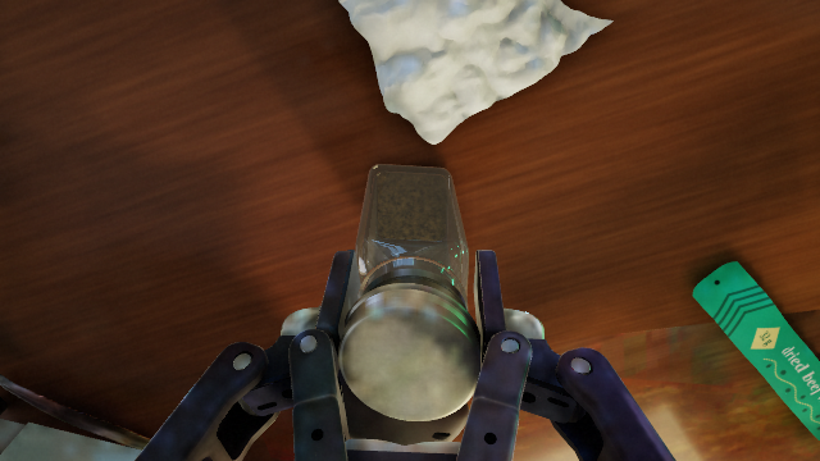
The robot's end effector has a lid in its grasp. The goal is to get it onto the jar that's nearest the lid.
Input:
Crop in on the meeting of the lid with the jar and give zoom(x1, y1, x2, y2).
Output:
zoom(310, 190, 520, 400)
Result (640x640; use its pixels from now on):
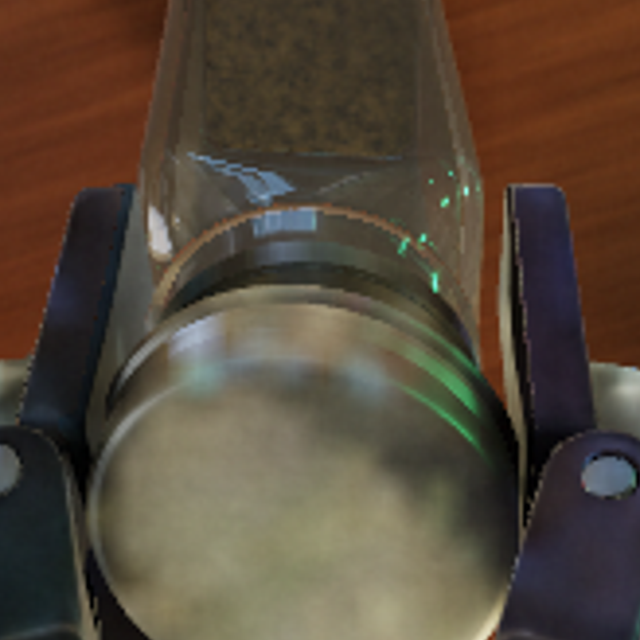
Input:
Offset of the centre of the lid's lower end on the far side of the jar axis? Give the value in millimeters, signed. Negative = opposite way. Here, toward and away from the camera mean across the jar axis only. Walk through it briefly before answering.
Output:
Leading end at [311, 467], jar at [313, 418]
Gap along the axis ≈ 14.2 mm
Pushed straight on, it lands at [307, 387]
Its miss has a component of 31.7 px to the near side
Scale that way ≈ 6.84 px/mm
Offset = 31.7 / 6.84 = 4.6 mm
Answer: -4.6
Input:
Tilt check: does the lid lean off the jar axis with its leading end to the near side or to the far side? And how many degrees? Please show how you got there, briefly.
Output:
Leading end at [311, 467]
10 mm back along its center line: [307, 531]
If it were straight, that would be at [315, 532]
The difference has a component of 1.5 px to the near side
At about 7.52 px/mm, that's 1.5 / 7.52 = 0.2 mm
Its rear end leans asin(0.2 / 10) = 1° that way, so its leading end points to the far side
Answer: far side, 1 deg
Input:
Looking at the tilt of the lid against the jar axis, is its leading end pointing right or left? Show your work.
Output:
Leading end at [311, 467]
10 mm back along its center line: [307, 531]
If it were straight, that would be at [315, 532]
The difference has a component of 8.2 px left
At about 9.81 px/mm, that's 8.2 / 9.81 = 0.8 mm
Its rear end leans asin(0.8 / 10) = 5° that way, so its leading end points right
Answer: right
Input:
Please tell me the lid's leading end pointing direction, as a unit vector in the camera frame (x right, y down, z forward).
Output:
[0.05, -0.43, 0.90]
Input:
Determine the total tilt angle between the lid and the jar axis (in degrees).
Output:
5 deg
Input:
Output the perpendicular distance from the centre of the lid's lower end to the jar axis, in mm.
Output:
4.7 mm
